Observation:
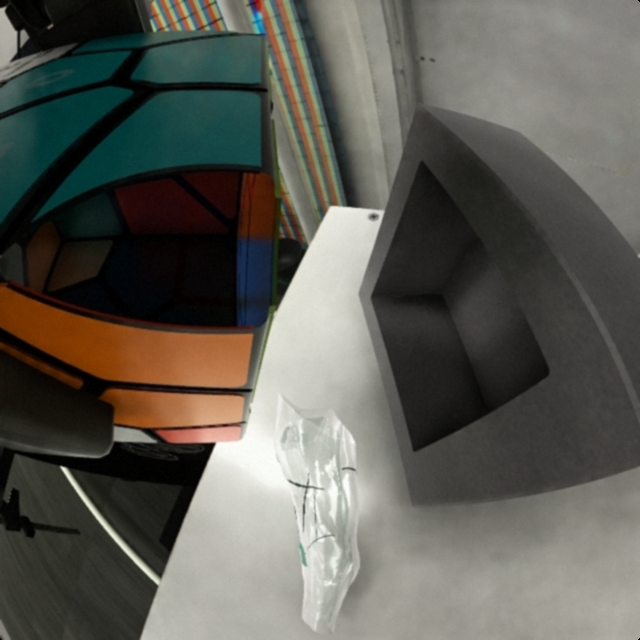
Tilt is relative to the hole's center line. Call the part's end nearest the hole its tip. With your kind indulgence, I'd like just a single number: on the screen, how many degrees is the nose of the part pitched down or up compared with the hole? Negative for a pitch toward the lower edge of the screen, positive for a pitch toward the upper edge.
-4°

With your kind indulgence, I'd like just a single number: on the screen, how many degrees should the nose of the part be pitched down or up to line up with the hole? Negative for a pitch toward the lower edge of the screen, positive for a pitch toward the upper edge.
+4°

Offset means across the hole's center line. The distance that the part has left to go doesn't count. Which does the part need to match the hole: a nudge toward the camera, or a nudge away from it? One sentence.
It needs a nudge away from the camera.

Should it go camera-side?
No.

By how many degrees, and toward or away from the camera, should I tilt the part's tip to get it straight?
7 degrees, toward the camera.

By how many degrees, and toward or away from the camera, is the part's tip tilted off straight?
7 degrees, away from the camera.

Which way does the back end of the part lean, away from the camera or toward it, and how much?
Toward the camera, 7 degrees.

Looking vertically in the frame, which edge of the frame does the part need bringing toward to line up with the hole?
The bottom edge

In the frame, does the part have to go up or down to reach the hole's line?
It has to go down in the frame.
